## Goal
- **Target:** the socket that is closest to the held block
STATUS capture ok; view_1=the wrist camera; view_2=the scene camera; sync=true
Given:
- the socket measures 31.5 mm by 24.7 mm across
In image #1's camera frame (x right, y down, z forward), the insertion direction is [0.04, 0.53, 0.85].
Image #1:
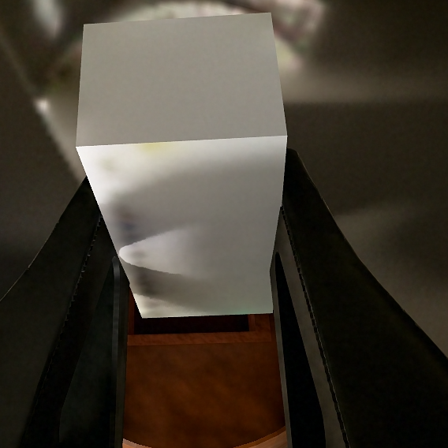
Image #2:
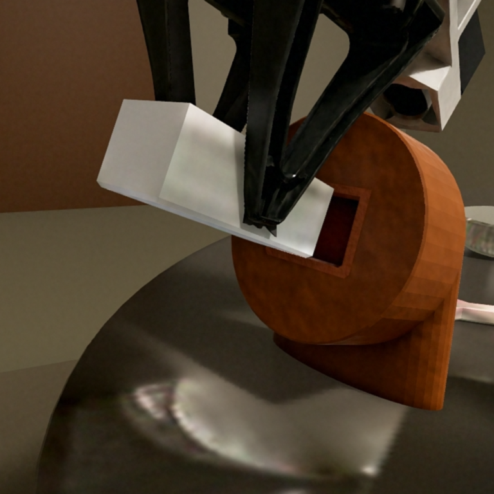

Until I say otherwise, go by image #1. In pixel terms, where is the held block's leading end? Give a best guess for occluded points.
(204, 268)
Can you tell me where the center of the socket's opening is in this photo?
(190, 289)
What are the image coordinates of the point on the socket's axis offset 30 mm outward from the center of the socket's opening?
(188, 222)
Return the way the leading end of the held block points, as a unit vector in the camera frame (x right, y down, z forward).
[0.06, 0.45, 0.89]
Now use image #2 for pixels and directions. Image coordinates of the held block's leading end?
(287, 215)
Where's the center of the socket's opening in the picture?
(313, 223)
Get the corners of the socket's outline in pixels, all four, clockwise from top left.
(289, 183), (360, 196), (340, 268), (273, 248)
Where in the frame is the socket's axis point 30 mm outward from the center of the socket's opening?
(256, 207)
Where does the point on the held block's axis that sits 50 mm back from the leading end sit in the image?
(179, 167)
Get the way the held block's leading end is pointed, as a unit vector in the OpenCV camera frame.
[0.64, 0.22, 0.73]
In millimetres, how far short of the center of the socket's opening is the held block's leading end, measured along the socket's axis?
10.7 mm
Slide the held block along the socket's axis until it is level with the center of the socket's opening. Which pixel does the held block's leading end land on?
(306, 221)
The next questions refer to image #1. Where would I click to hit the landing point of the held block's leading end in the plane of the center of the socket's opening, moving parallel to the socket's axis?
(204, 290)
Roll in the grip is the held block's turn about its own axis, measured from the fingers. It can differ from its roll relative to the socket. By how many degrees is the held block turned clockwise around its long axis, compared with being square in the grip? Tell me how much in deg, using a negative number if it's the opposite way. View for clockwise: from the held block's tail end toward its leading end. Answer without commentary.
-1
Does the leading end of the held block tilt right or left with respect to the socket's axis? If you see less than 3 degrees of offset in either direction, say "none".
none
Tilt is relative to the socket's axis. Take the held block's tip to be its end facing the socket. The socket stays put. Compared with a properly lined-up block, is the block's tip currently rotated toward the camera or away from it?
The tip is rotated 5° away from the camera.
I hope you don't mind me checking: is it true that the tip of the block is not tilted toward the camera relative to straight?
Yes
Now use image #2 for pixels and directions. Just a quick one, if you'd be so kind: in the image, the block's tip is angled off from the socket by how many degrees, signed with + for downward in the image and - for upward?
+5°
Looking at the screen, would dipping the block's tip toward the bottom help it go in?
No
